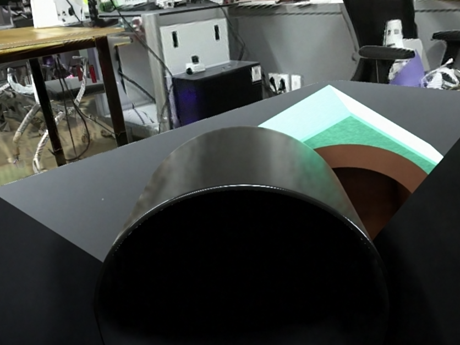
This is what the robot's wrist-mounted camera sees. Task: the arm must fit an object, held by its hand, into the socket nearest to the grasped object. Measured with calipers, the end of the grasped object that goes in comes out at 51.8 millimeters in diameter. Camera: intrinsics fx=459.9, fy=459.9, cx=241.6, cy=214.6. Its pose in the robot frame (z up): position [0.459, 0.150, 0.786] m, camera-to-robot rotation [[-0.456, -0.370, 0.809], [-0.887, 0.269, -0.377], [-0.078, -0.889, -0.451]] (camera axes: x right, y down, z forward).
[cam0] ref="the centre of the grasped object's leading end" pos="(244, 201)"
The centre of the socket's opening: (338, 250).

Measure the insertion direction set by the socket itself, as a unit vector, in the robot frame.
[0.88, -0.47, 0.00]
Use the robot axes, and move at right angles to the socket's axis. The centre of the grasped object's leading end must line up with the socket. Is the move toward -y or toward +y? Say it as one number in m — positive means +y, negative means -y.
-0.0238
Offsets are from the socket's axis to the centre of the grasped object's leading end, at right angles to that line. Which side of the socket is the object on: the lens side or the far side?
the lens side
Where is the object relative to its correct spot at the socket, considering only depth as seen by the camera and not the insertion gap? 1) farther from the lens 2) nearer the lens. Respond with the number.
2
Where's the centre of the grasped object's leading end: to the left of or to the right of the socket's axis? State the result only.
left
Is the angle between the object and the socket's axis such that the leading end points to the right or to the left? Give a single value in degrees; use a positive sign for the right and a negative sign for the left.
-0.6
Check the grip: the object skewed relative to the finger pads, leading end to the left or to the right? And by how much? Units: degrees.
1.3° right
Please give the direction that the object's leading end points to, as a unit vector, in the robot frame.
[0.89, -0.46, -0.03]
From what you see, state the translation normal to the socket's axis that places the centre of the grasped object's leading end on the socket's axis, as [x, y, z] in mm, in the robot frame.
[-12.6, -23.8, -19.5]
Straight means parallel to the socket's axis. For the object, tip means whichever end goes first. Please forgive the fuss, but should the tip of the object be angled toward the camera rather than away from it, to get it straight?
Yes
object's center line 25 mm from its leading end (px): (243, 245)
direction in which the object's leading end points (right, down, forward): [0.01, -0.43, 0.90]
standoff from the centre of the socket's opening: 0.0026 m
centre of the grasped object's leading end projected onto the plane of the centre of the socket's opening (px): (244, 197)
